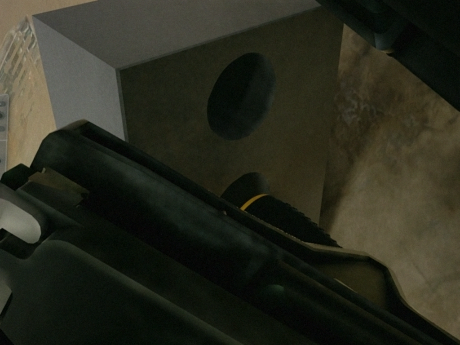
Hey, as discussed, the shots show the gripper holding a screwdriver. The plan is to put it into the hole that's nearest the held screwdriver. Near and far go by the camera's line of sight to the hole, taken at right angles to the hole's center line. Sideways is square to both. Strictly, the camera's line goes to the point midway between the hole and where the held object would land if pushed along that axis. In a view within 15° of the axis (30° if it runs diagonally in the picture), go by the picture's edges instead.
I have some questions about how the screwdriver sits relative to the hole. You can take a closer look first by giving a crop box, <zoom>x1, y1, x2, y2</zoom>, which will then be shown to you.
<zoom>180, 120, 330, 270</zoom>
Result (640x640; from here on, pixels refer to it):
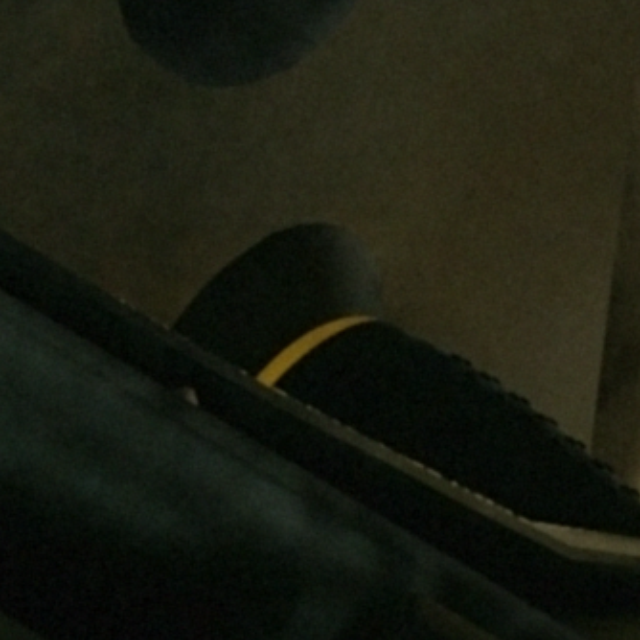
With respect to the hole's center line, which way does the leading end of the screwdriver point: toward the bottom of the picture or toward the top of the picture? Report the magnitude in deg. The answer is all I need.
Up, 7 deg
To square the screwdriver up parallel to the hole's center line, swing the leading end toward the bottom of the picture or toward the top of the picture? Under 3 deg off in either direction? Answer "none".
Down
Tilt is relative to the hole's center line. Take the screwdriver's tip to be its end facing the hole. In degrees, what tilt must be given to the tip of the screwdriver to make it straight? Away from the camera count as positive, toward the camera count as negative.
+10°
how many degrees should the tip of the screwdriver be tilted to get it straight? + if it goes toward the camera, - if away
-10°
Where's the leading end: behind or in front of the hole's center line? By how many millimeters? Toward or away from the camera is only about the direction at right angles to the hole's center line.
Behind, 0.2 mm
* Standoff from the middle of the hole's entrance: 2.1 mm
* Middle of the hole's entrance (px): [266, 376]
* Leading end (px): [284, 386]
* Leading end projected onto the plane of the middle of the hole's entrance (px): [269, 374]
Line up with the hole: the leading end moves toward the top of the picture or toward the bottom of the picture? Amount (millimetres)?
Down, 0.3 mm
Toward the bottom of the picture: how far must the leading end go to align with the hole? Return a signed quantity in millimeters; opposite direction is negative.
0.3
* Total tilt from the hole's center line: 12 deg
